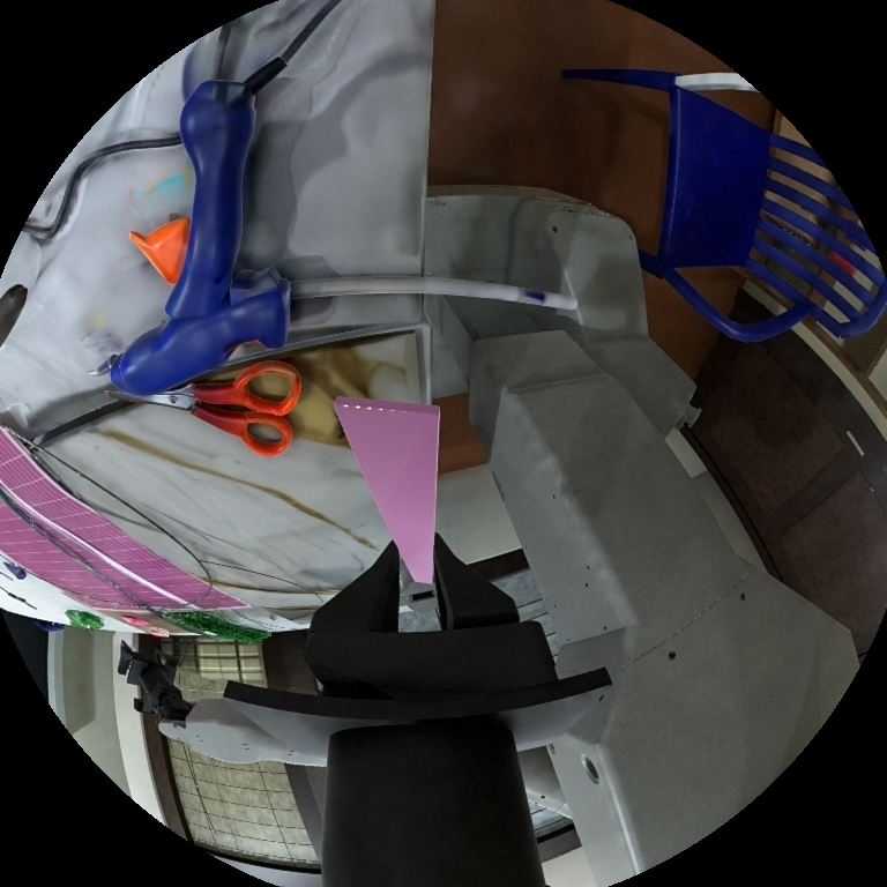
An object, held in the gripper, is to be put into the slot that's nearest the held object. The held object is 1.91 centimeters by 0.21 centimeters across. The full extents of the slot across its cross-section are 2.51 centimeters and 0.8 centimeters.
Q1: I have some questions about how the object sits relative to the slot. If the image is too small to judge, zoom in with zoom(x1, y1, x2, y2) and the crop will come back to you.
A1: zoom(370, 520, 490, 640)
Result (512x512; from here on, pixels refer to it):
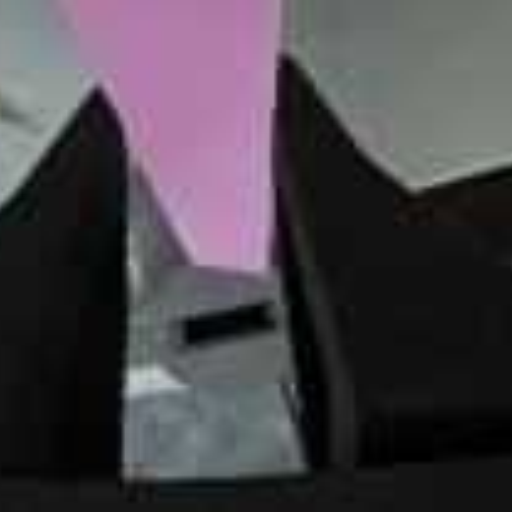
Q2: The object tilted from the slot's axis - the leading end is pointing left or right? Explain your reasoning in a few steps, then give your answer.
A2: Leading end at (229, 264)
50 mm back along its center line: (224, 243)
If it were straight, that would be at (231, 262)
The difference has a component of 7.2 px left
At about 4.7 px/mm, that's 7.2 / 4.7 = 1.5 mm
Its back end leans asin(1.5 / 50) = 2° that way, so its leading end points right
=> Right
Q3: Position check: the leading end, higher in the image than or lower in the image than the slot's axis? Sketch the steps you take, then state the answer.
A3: Leading end at (229, 264), slot at (225, 326)
Gap along the axis ≈ 22.3 mm
Pushed straight in, it lands at (228, 265)
Its miss has a component of 60.9 px toward the top of the picture
Scale that way ≈ 3.69 px/mm
Offset = 60.9 / 3.69 = 16.5 mm
=> Higher
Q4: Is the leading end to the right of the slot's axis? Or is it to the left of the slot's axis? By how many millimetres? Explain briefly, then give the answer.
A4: Leading end at (229, 264), slot at (225, 326)
Gap along the axis ≈ 22.3 mm
Pushed straight in, it lands at (228, 265)
Its miss has a component of 2.8 px right
Scale that way ≈ 3.82 px/mm
Offset = 2.8 / 3.82 = 0.7 mm
=> 0.7 mm right
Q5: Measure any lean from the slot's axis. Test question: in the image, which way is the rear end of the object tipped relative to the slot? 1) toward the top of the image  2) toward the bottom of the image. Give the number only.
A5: 1
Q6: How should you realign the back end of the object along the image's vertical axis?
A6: Tilt it down
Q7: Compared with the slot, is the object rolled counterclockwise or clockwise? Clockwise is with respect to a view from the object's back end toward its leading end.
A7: Clockwise
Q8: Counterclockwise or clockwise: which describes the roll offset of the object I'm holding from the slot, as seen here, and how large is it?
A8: Clockwise, 21°.
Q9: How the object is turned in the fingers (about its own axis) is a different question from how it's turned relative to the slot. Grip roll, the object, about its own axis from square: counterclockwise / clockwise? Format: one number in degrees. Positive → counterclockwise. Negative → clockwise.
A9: -12
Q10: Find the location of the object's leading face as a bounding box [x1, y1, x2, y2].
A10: [190, 254, 268, 274]
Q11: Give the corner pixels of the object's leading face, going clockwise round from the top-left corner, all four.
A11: (191, 254), (268, 266), (266, 274), (190, 262)
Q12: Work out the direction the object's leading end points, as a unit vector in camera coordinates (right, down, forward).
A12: [-0.04, 0.49, 0.87]
